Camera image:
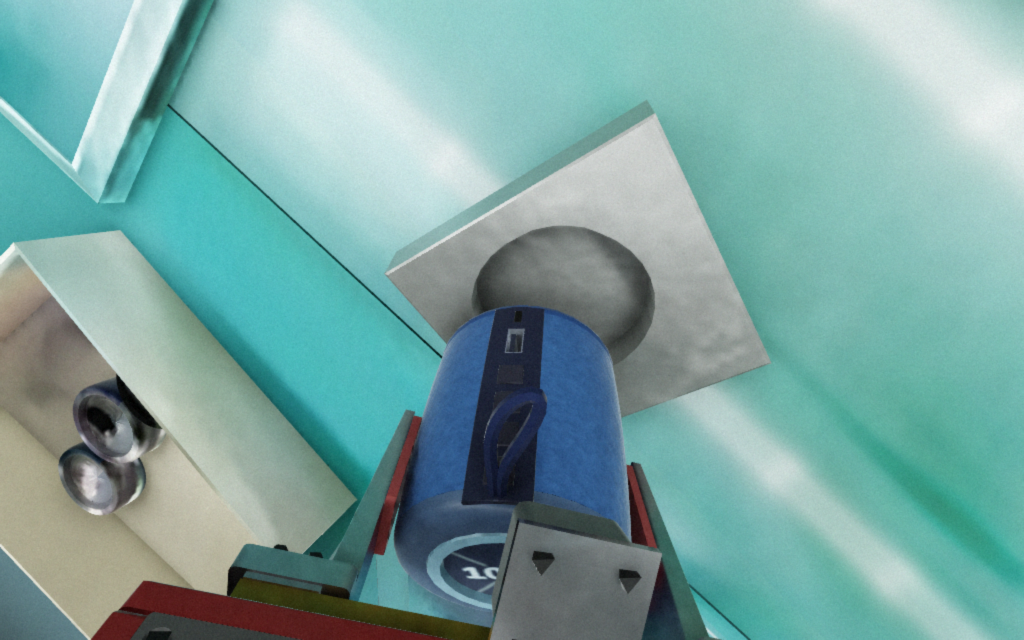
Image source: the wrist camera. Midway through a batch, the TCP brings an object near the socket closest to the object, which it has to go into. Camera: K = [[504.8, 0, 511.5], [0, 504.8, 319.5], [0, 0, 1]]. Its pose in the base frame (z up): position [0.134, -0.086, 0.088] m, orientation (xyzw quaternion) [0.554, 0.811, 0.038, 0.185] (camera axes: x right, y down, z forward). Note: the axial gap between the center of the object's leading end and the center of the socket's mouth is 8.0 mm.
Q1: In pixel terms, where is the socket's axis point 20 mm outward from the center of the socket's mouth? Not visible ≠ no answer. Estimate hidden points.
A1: [561, 339]

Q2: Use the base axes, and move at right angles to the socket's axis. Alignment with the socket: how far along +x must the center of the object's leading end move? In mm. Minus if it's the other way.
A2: -29.4

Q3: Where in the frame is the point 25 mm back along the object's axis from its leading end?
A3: [523, 414]

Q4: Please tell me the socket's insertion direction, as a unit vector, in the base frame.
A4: [-0.26, -0.27, -0.93]

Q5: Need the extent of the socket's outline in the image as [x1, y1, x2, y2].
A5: [472, 225, 654, 378]

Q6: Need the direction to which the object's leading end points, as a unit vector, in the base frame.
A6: [-0.32, -0.28, -0.91]

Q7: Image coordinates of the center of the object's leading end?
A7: [527, 370]

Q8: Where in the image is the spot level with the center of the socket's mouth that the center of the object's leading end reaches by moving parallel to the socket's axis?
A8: [527, 358]

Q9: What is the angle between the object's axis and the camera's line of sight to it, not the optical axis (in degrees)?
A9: 45

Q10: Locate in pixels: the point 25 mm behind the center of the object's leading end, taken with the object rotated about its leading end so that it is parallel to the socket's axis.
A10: [523, 412]

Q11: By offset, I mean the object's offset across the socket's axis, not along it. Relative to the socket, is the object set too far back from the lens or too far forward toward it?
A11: Too far back from the lens, 27.5 mm.

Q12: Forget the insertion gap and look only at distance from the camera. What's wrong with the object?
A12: Too far from the camera.

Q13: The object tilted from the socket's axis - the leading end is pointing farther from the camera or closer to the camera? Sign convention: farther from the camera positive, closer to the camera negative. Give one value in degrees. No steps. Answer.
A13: -3

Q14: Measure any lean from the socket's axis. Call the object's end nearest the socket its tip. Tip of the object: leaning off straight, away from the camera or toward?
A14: Toward

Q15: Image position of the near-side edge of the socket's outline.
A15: [567, 225]

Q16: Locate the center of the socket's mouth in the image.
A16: [561, 310]

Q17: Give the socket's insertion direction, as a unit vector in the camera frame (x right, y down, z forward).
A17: [0.08, -0.58, 0.81]

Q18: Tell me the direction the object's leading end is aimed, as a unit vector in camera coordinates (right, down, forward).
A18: [0.08, -0.63, 0.77]
